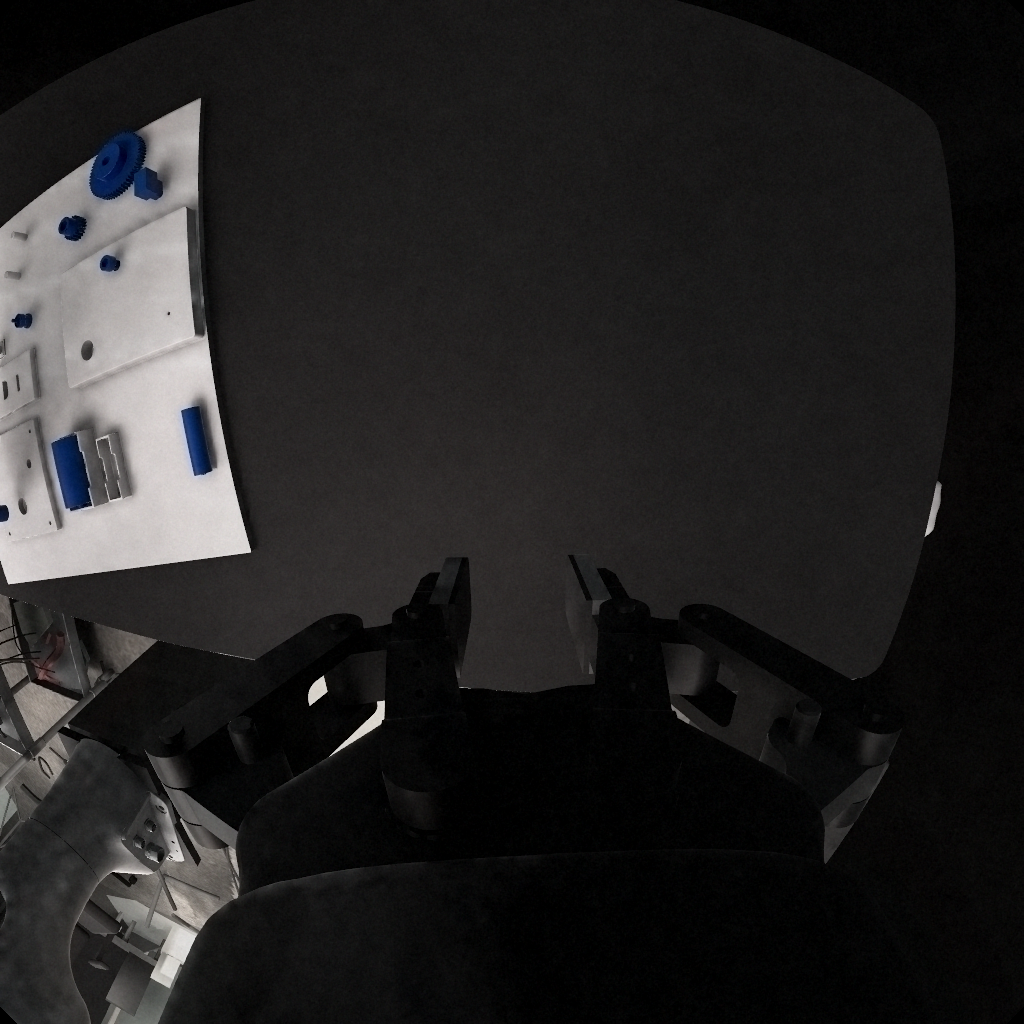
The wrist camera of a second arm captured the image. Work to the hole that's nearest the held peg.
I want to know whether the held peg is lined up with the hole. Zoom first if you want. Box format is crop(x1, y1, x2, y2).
crop(0, 450, 100, 550)
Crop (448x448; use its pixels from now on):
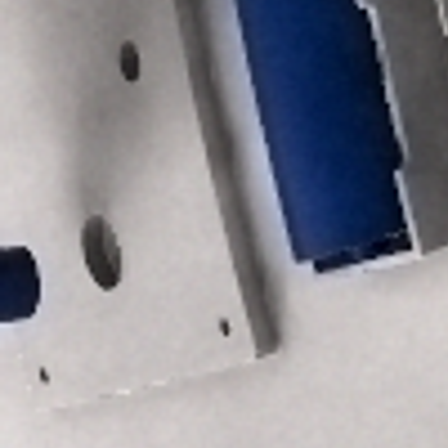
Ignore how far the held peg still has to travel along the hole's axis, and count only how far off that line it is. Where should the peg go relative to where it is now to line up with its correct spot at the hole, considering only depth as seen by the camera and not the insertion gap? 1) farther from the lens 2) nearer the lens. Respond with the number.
2
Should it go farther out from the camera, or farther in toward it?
Farther in toward the camera, 11.4 mm.
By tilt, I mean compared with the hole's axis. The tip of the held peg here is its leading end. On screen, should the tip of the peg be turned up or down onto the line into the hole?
up
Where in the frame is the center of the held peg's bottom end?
(25, 282)
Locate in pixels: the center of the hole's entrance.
(100, 252)
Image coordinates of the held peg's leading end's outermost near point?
(40, 276)
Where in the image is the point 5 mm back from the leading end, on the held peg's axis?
(9, 284)
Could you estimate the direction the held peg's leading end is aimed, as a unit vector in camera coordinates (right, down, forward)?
[-0.01, -0.11, 0.99]
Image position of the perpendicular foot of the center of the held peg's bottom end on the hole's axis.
(46, 273)
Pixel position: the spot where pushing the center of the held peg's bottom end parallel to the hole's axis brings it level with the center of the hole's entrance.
(79, 261)
